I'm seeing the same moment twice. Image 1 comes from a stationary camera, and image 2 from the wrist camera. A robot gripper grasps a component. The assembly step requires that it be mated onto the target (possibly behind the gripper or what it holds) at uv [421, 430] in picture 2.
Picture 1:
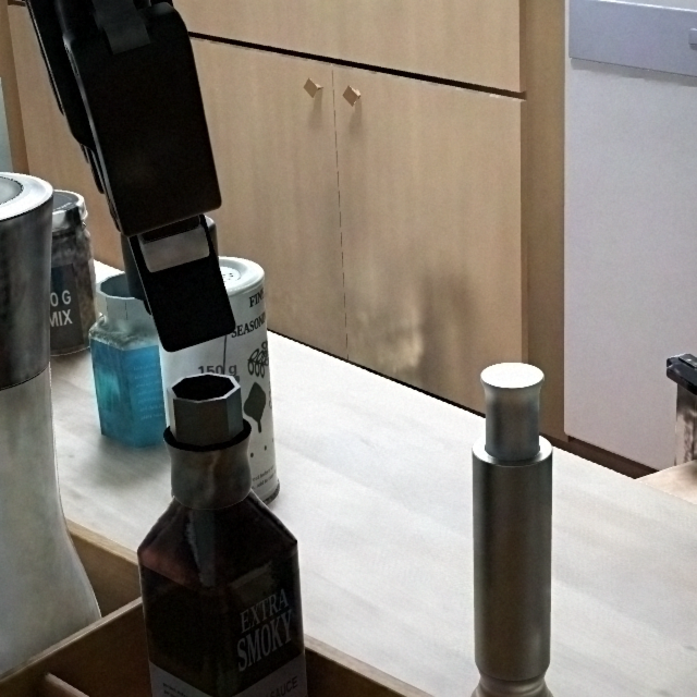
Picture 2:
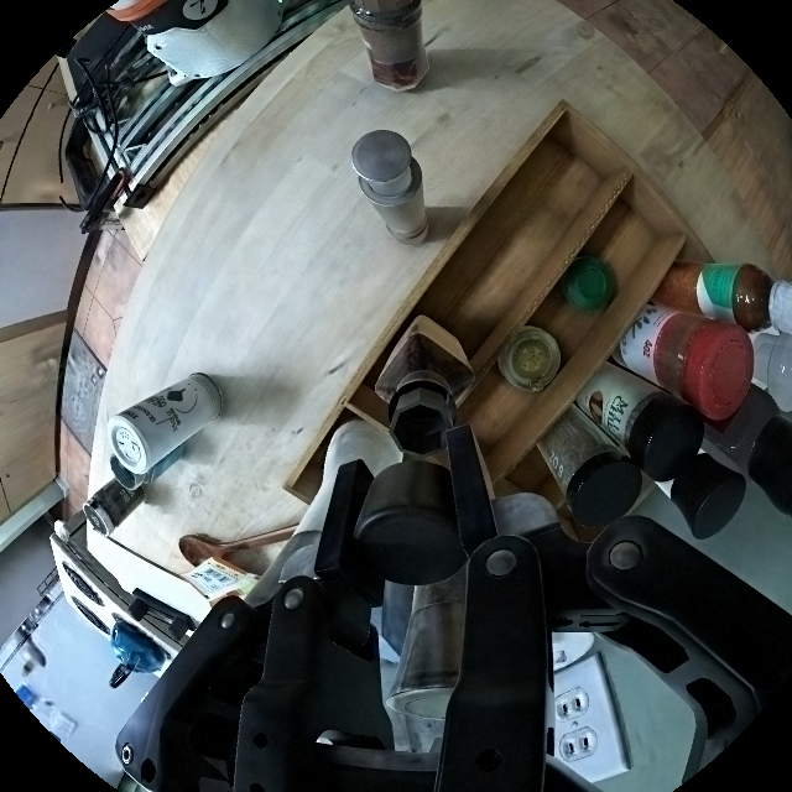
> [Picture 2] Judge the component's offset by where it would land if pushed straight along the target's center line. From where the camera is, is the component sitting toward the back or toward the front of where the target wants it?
back
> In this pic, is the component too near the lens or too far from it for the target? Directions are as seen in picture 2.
Too far
